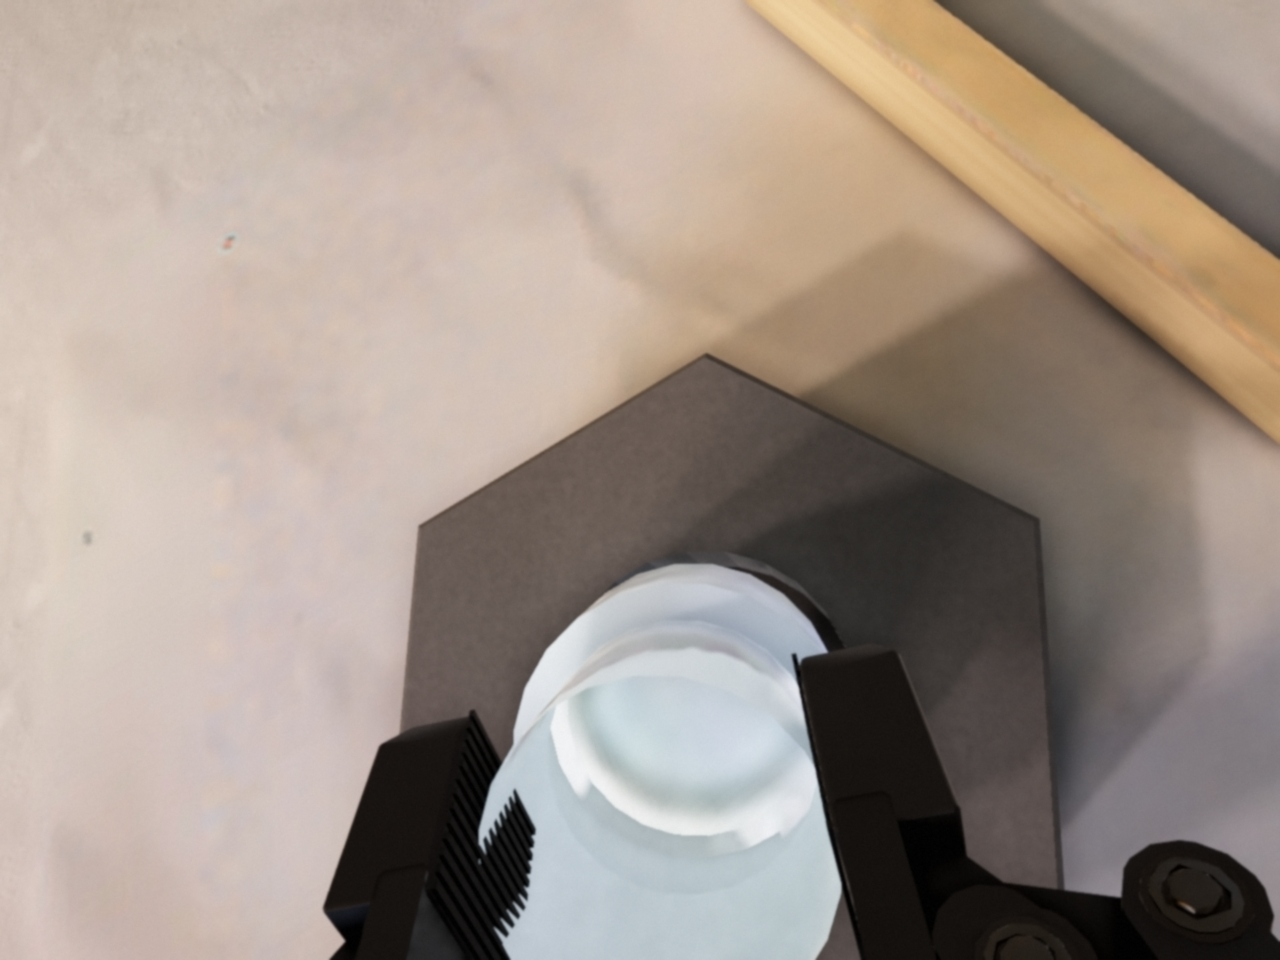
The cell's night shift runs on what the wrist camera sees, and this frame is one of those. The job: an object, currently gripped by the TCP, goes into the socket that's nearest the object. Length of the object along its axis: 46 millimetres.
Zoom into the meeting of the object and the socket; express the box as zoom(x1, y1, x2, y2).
zoom(470, 370, 1060, 960)
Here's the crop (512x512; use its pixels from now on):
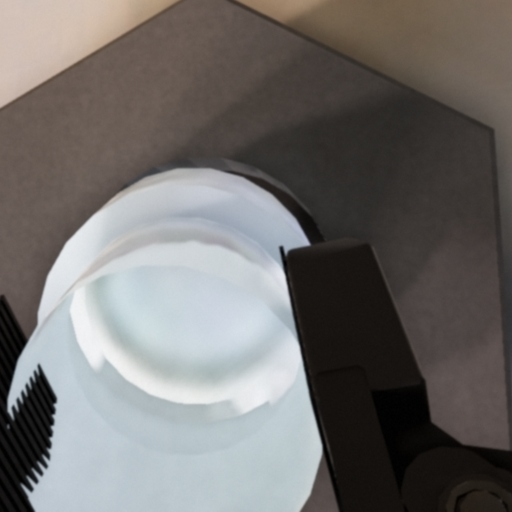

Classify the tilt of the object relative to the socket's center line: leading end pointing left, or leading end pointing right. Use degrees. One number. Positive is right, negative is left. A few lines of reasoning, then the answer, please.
Leading end at (193, 292)
30 mm back along its center line: (174, 368)
If it were straight, that would be at (145, 294)
The difference has a component of 26.9 px right
At about 8.66 px/mm, that's 26.9 / 8.66 = 3.1 mm
Its back end leans asin(3.1 / 30) = 6° that way, so its leading end points left
Answer: -6

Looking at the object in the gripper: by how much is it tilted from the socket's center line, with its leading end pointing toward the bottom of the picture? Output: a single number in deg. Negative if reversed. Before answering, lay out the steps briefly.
Leading end at (193, 292)
30 mm back along its center line: (174, 368)
If it were straight, that would be at (145, 294)
The difference has a component of 74.7 px toward the bottom of the picture
At about 9.26 px/mm, that's 74.7 / 9.26 = 8.1 mm
Its back end leans asin(8.1 / 30) = 16° that way, so its leading end points toward the top of the picture
Answer: -16

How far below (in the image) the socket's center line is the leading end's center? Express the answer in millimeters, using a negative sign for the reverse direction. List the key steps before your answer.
Leading end at (193, 292), socket at (198, 293)
Gap along the axis ≈ 5.0 mm
Pushed straight in, it lands at (199, 292)
Its miss has a component of 1.6 px toward the top of the picture
Scale that way ≈ 6.63 px/mm
Offset = 1.6 / 6.63 = 0.2 mm
Answer: -0.2
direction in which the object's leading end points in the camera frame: [0.13, -0.04, 0.99]
